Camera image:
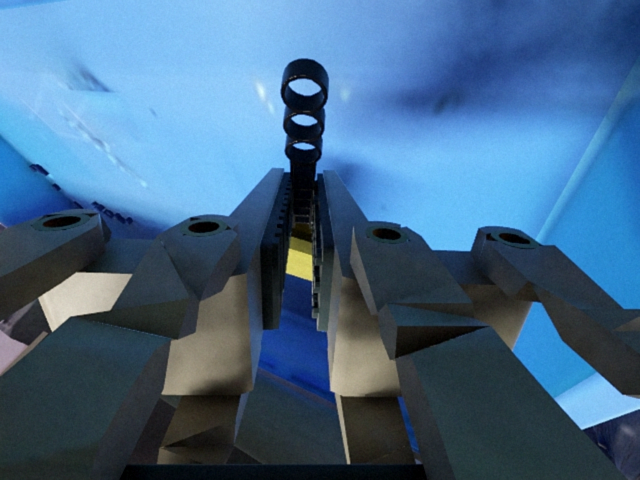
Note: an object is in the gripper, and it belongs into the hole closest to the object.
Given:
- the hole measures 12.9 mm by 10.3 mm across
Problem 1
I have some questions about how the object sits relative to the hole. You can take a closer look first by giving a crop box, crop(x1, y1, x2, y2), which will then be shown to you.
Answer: crop(250, 170, 350, 270)
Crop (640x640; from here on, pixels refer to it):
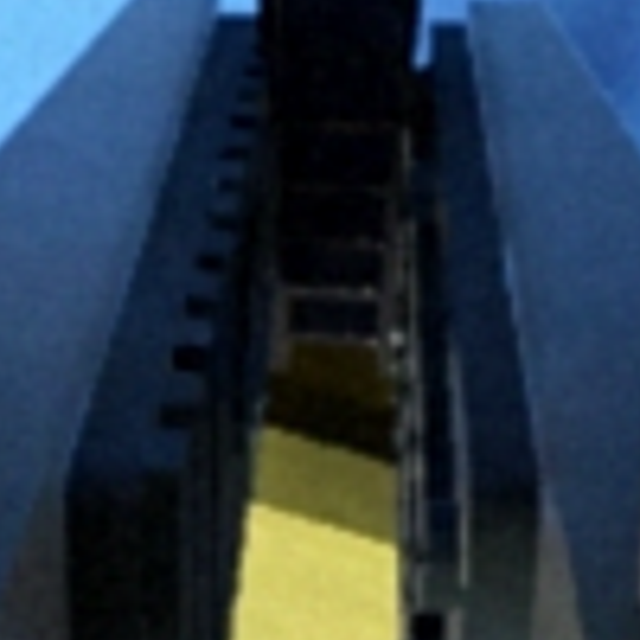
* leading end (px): (334, 338)
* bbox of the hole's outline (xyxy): [207, 269, 448, 469]
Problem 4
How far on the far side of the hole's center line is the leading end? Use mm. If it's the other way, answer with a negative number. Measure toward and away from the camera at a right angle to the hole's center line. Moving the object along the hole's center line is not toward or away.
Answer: 0.5
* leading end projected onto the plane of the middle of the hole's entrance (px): (334, 360)
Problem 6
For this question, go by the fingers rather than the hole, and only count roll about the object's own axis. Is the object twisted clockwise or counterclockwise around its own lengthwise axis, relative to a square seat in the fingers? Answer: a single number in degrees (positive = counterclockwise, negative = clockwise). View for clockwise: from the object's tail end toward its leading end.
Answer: -2
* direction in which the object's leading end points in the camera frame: [-0.06, 0.38, 0.92]
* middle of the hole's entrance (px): (329, 367)
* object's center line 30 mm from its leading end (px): (340, 67)
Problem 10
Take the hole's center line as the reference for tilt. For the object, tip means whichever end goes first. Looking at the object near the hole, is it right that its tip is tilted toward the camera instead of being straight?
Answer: Yes
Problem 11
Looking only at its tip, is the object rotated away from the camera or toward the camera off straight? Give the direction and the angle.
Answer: Toward the camera, 2°
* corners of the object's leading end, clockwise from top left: (278, 299), (396, 308), (391, 377), (272, 368)
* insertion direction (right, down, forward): [-0.06, 0.34, 0.94]
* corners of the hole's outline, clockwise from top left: (259, 269), (448, 327), (401, 469), (207, 409)
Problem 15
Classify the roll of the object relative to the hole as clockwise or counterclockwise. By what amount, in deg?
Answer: counterclockwise, 14°
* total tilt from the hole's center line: 2°
